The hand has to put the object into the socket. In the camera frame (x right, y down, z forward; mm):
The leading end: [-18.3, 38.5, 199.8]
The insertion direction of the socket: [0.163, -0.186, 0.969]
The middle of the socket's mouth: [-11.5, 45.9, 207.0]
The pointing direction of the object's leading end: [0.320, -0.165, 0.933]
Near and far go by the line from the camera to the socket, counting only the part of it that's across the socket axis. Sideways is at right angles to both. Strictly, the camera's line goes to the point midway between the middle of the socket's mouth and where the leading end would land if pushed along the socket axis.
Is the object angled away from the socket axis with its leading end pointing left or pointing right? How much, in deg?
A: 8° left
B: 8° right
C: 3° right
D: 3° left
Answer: B
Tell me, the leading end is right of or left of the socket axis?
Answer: left
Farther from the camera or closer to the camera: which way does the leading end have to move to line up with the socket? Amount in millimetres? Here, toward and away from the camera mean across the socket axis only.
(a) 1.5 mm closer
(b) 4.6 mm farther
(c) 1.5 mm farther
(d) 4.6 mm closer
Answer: b
